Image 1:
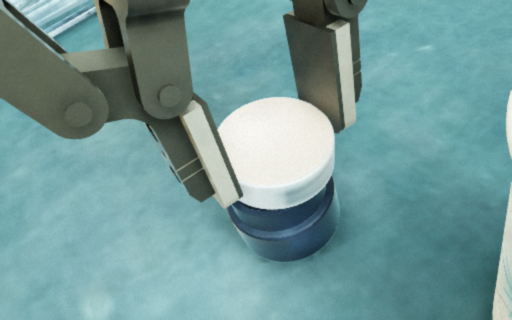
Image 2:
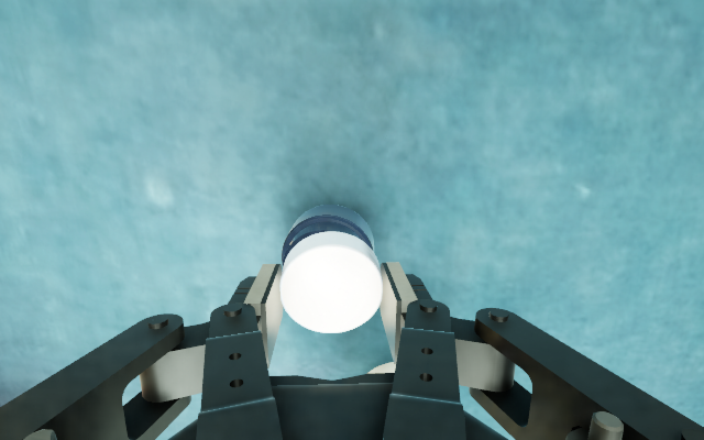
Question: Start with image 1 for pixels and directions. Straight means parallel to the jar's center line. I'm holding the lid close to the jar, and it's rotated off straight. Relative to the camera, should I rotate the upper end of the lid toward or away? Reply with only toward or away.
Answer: away

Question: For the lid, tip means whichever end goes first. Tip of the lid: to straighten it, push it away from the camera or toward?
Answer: Toward

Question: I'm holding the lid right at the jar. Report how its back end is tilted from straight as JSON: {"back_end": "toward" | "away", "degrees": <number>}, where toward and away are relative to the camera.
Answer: {"back_end": "toward", "degrees": 3}

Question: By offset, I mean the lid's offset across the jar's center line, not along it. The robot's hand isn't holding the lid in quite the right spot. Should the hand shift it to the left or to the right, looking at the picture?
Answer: It should shift it to the left.

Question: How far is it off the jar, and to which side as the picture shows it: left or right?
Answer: 3 mm to the right

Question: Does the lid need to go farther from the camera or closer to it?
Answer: Closer to the camera, by 1 mm.

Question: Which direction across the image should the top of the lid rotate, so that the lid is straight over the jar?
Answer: Left
